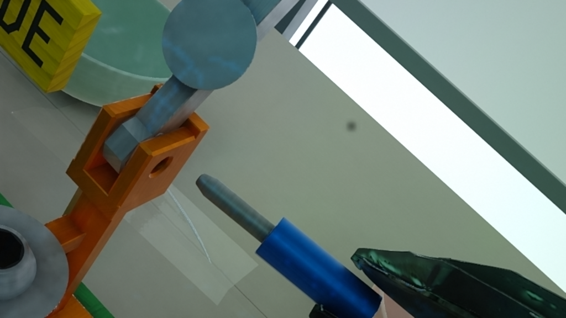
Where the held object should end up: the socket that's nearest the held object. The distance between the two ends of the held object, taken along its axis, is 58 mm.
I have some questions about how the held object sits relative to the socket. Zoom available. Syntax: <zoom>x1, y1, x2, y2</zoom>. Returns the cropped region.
<zoom>100, 70, 300, 270</zoom>
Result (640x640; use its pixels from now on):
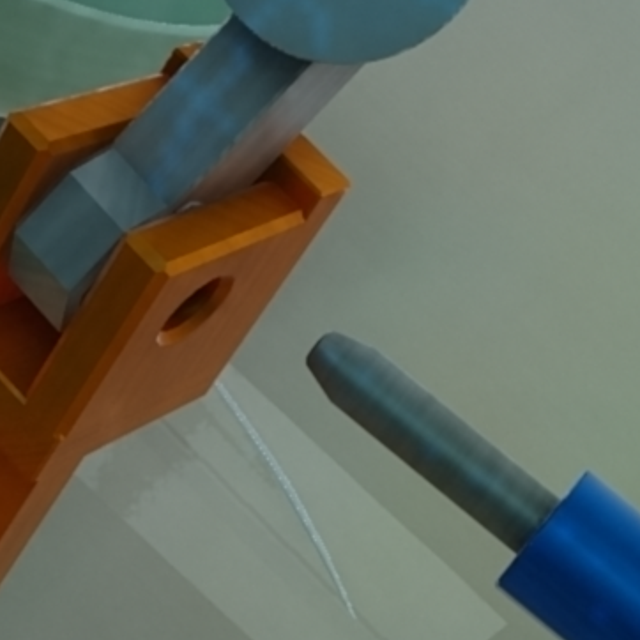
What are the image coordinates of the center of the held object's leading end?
(317, 345)
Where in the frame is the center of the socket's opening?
(195, 308)
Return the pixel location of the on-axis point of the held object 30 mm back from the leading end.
(591, 569)
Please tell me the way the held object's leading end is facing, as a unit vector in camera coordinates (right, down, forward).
[-0.78, -0.63, 0.06]
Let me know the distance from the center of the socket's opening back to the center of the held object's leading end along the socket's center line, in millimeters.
7.7 mm
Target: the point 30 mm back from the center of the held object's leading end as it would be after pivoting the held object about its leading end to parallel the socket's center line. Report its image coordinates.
(563, 601)
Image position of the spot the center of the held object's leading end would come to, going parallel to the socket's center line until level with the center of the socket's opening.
(255, 281)
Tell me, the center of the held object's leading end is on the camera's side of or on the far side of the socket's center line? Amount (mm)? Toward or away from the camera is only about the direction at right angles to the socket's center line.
Far side, 6.5 mm
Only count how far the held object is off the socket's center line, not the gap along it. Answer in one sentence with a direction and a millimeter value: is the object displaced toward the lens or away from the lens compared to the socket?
It is displaced 6.5 mm away from the lens.
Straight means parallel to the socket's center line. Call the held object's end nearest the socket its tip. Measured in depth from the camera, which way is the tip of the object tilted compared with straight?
Toward the camera
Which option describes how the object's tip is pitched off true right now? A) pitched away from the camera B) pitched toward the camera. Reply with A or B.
B
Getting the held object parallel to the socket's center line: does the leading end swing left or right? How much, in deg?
Right, 7°
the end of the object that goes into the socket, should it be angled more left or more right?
right
